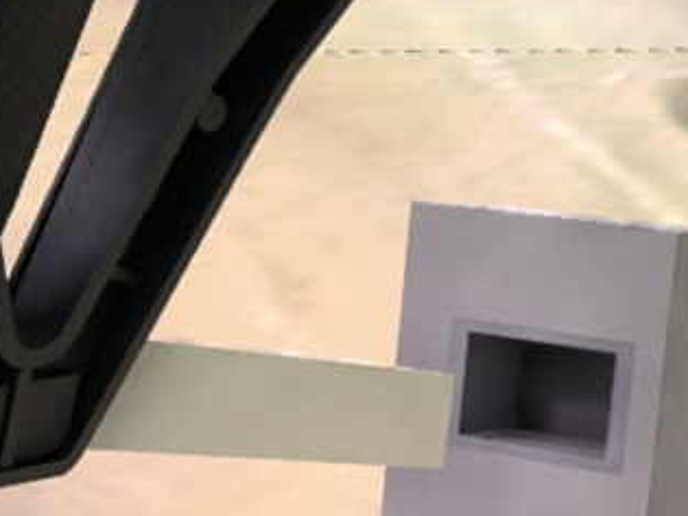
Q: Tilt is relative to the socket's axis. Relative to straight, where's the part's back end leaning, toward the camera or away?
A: It's leaning away from the camera.
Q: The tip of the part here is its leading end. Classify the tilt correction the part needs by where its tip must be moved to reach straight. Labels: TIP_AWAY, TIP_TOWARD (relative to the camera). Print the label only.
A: TIP_AWAY
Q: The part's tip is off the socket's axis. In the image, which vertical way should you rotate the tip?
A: Up
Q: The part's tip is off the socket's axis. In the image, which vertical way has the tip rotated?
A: Down
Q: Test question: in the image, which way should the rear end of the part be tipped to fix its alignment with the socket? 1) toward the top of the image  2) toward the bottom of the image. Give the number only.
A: 2
